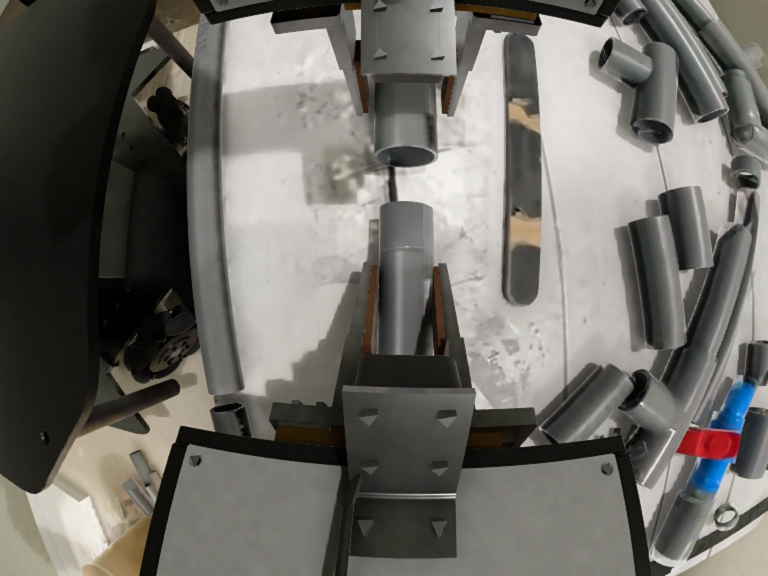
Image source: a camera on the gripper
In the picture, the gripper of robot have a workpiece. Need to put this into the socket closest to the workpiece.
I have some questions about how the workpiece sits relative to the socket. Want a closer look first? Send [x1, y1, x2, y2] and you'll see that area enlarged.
[240, 100, 570, 430]
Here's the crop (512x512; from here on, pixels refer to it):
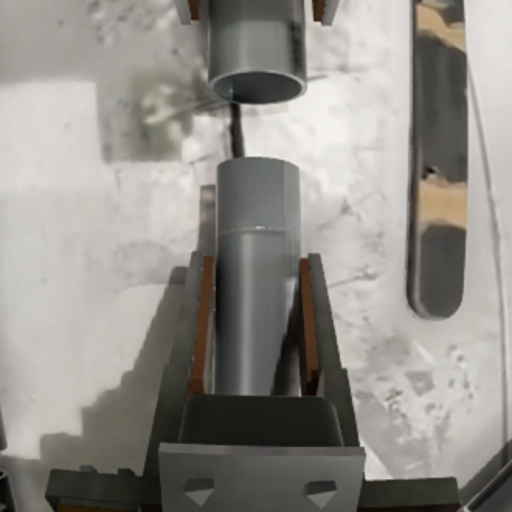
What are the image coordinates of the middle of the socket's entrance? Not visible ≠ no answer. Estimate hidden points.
[257, 87]
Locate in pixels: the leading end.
[257, 169]
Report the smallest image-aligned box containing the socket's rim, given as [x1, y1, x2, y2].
[213, 70, 302, 101]
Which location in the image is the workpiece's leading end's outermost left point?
[215, 169]
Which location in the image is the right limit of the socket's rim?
[302, 88]
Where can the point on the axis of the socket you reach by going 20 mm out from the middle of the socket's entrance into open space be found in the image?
[257, 145]
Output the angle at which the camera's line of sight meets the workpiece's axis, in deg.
72
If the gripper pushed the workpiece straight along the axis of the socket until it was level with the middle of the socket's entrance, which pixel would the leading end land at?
[257, 89]
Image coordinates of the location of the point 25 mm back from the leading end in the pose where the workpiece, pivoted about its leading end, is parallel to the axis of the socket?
[257, 247]
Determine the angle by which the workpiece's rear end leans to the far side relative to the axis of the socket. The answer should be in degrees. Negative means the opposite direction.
-5
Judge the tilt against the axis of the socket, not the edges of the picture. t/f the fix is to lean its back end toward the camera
false
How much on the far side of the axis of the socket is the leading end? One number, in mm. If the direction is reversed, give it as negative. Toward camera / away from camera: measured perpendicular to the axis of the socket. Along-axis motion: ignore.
+1.7
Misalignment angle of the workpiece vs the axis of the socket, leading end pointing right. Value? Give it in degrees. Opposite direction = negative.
+1
